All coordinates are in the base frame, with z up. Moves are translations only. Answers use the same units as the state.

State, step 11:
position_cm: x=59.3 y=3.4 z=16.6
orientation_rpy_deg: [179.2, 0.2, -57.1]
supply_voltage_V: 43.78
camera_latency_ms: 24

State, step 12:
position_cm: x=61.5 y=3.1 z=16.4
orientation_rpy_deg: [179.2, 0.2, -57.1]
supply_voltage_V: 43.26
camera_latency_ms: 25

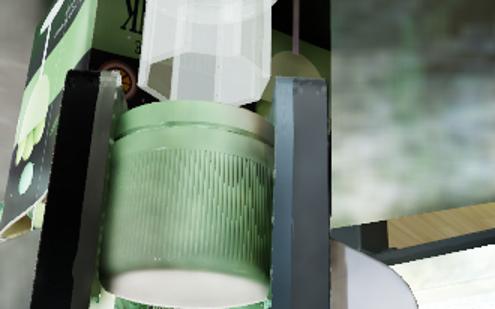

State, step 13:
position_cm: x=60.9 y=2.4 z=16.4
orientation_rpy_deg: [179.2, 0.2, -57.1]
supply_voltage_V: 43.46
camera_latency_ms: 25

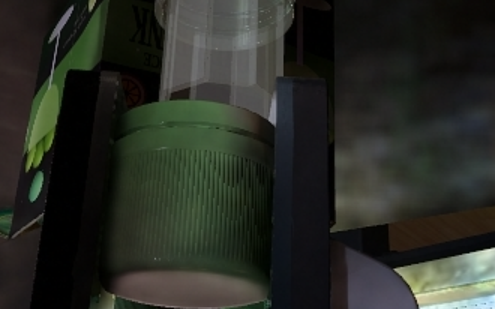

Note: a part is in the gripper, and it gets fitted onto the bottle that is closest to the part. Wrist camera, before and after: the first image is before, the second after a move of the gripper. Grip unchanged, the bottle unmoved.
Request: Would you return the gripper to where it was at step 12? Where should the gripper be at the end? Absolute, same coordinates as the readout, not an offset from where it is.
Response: x=61.5 y=3.1 z=16.4
